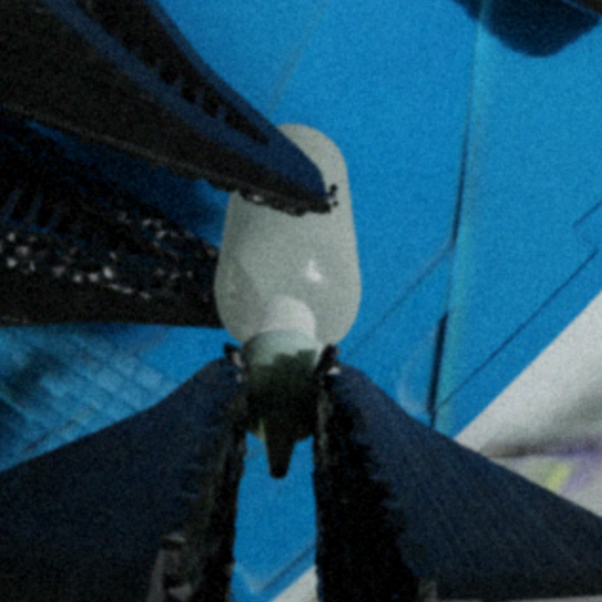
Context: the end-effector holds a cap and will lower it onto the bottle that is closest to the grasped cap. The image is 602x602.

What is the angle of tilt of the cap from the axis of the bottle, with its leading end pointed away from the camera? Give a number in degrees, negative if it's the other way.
-6.2

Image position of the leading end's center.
[282, 364]

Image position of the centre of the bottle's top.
[281, 353]

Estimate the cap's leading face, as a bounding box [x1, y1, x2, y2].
[236, 327, 329, 398]

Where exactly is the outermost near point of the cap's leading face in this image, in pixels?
[284, 327]

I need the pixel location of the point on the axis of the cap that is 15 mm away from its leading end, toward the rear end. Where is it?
[280, 429]

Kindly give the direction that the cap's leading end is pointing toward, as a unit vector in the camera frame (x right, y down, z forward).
[-0.03, -0.41, 0.91]

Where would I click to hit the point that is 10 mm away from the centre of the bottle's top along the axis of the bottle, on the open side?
[280, 388]

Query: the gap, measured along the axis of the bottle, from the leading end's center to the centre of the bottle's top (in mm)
3.2

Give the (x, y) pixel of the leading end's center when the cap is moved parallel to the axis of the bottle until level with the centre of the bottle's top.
[283, 352]
